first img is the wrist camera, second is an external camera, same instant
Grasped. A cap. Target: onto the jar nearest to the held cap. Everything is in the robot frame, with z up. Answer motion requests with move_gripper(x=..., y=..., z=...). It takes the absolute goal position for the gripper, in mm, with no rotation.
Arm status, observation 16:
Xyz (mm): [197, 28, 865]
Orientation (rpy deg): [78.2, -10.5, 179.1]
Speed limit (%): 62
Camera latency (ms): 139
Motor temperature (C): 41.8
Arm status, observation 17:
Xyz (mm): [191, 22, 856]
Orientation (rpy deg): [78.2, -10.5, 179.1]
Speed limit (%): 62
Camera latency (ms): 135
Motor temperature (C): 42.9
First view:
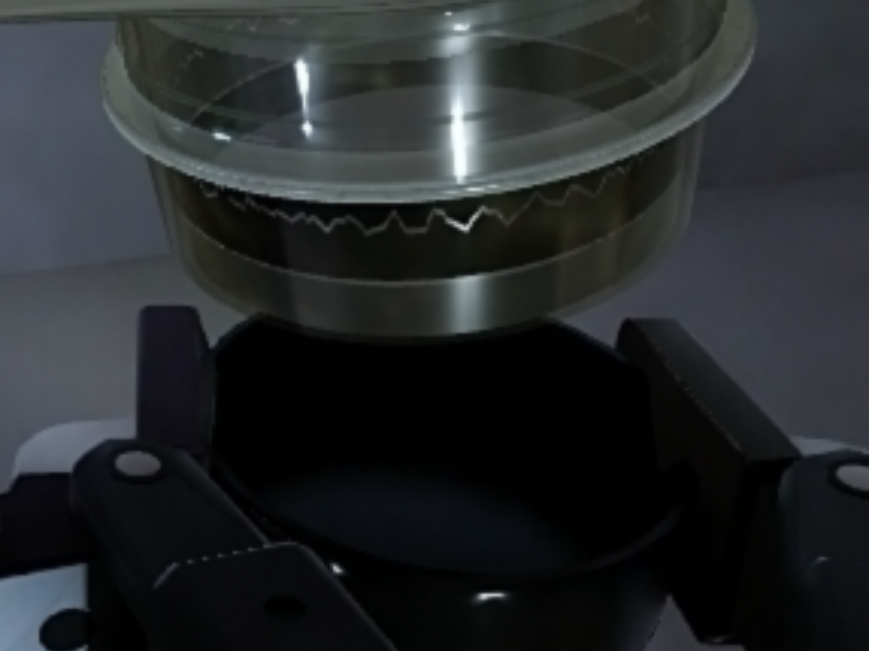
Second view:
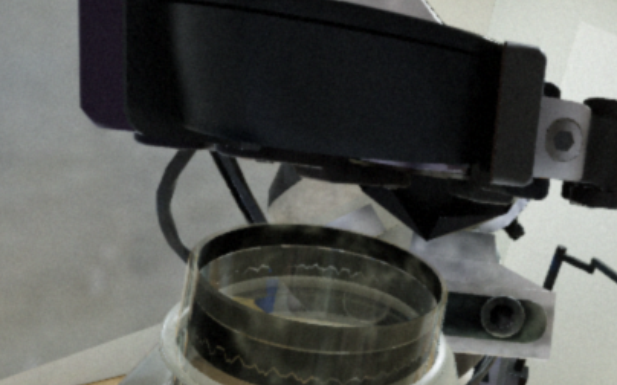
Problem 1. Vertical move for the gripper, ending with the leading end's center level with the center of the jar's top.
move_gripper(x=191, y=22, z=827)
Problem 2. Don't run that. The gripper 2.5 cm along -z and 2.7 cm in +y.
move_gripper(x=191, y=49, z=831)
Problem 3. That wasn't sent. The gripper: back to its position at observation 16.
move_gripper(x=197, y=28, z=865)
